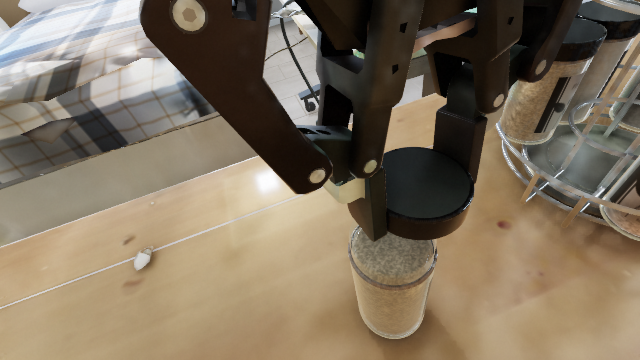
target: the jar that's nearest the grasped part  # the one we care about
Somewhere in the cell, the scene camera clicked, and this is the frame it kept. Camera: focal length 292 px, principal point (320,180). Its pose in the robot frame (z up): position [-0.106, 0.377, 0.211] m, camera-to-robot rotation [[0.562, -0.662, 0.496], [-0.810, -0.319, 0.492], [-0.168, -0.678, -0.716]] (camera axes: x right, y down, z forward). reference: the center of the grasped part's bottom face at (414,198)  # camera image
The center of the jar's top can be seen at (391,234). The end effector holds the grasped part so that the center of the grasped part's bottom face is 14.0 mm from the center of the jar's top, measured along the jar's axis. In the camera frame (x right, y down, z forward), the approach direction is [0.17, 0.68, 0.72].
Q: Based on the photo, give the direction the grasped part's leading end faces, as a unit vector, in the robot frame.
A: [-0.04, 0.02, -1.00]

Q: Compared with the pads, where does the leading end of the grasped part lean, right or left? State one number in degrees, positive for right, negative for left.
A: -1

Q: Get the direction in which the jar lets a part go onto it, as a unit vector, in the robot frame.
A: [0.00, 0.00, -1.00]

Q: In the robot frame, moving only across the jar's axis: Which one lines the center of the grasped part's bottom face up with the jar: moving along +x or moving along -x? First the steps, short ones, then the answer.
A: Move right ≈ -9.2 mm, along [0.36, -0.93, 0.00]
Move to the far side ≈ -11.5 mm, along [0.93, 0.36, 0.00]
x: -9.2 × 0.36 + -11.5 × 0.93 = -14.0 mm
Final answer: -x

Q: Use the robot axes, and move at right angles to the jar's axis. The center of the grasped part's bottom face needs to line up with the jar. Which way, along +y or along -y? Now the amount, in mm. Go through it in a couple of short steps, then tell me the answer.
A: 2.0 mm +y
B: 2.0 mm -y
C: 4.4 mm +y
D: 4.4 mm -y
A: Move right ≈ -9.2 mm, along [0.36, -0.93, 0.00]
Move to the far side ≈ -11.5 mm, along [0.93, 0.36, 0.00]
y: -9.2 × -0.93 + -11.5 × 0.36 = 4.4 mm
Final answer: C

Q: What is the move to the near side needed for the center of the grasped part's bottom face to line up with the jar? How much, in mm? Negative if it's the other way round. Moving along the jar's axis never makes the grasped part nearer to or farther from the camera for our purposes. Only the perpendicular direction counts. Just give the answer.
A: +11.5

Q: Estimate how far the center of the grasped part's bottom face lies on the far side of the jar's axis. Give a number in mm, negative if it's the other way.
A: +11.5

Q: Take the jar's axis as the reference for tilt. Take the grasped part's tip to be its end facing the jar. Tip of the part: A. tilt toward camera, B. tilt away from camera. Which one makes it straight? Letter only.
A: B

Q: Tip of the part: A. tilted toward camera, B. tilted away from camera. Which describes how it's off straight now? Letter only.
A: A

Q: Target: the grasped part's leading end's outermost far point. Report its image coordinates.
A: (415,165)

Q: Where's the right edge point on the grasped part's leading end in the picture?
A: (467,203)

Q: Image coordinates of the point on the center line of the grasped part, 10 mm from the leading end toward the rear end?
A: (416,183)

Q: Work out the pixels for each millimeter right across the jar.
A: 2.2

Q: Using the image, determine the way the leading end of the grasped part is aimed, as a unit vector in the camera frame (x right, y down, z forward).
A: [0.12, 0.70, 0.71]

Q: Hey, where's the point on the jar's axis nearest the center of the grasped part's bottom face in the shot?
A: (391,217)

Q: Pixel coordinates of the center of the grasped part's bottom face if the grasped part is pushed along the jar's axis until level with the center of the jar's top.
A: (412,216)
